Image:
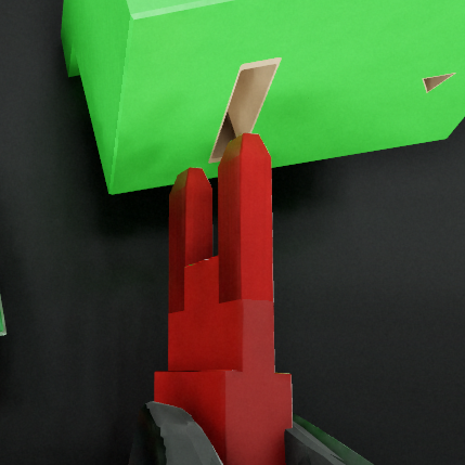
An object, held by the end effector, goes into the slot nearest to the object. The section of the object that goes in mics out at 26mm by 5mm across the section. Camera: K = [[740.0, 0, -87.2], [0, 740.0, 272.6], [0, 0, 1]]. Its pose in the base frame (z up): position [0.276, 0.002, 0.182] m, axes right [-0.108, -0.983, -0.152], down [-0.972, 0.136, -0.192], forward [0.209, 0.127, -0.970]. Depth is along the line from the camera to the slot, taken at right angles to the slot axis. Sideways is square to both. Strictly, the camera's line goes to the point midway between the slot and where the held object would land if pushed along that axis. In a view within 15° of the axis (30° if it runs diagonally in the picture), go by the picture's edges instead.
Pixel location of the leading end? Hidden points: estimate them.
[214, 155]
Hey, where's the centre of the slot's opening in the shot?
[241, 115]
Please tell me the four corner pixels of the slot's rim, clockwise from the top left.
[240, 70], [277, 63], [241, 153], [210, 159]
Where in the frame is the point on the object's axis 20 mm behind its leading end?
[215, 273]
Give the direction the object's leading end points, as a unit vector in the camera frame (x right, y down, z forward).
[0.05, -0.99, 0.14]
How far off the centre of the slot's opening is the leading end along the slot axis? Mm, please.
11 mm
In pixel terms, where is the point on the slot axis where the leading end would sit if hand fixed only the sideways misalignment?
[259, 167]
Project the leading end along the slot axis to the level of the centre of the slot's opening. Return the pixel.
[197, 101]
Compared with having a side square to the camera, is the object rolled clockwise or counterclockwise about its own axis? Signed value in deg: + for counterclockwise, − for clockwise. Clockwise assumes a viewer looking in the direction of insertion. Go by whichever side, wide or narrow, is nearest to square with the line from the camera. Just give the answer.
-26
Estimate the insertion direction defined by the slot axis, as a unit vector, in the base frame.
[0.97, 0.02, -0.23]
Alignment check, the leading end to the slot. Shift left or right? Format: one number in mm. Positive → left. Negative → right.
-6
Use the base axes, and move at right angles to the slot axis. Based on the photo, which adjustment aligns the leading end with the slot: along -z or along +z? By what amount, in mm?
7 mm -z
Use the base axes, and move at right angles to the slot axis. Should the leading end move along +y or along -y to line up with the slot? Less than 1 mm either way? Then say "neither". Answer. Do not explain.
-y
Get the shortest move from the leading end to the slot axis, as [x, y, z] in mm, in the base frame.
[-1.3, -8.7, -6.5]
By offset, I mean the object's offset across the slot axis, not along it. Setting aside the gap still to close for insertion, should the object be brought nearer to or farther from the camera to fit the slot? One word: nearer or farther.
farther
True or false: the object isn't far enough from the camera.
True
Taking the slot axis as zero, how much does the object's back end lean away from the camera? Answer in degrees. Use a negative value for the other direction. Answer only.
11
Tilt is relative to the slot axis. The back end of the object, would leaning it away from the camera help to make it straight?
No
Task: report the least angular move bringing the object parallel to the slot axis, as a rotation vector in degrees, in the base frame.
[2, 16, 11]
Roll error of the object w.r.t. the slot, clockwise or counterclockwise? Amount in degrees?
14° clockwise
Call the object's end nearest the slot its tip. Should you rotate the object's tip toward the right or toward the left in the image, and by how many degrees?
Toward the left, 16°
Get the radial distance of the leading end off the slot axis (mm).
11
